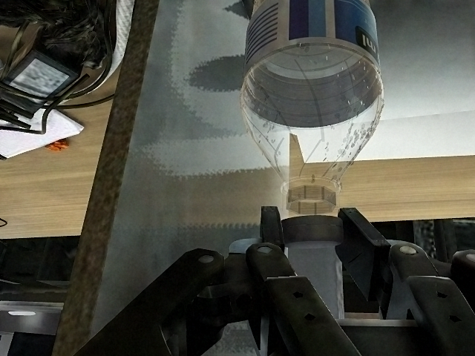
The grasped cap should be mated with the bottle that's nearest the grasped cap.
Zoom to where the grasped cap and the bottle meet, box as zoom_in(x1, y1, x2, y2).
zoom_in(250, 160, 350, 260)
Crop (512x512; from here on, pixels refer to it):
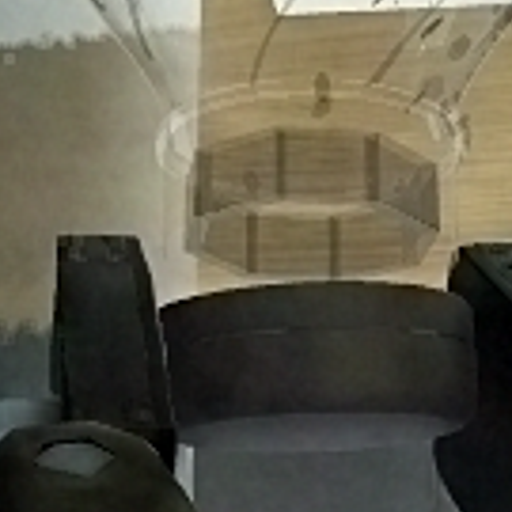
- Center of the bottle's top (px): (308, 242)
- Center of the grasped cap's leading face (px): (304, 315)
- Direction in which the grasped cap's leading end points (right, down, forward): [-0.01, -0.95, 0.31]
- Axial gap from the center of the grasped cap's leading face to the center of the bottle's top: 6 mm
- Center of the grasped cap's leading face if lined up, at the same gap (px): (309, 313)
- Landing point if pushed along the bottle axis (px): (303, 244)

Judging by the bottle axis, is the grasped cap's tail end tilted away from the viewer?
Yes

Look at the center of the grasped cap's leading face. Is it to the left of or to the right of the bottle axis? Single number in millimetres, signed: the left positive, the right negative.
0

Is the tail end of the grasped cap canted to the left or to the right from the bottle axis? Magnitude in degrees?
Right, 4°

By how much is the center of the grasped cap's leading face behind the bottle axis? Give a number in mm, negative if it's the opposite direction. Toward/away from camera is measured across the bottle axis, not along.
0
